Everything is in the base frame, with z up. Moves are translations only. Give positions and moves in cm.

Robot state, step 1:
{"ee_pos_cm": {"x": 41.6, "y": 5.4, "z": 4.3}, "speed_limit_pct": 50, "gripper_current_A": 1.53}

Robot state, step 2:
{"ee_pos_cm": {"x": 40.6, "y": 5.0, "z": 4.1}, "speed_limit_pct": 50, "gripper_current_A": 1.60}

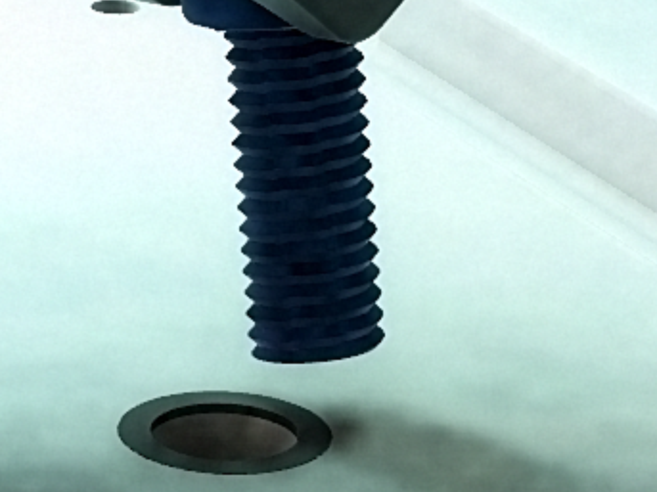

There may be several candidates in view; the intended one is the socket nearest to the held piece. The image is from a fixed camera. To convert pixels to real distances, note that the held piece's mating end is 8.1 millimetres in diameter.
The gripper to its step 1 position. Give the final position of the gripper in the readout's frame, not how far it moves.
{"x": 41.6, "y": 5.4, "z": 4.3}
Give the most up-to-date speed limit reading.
50%
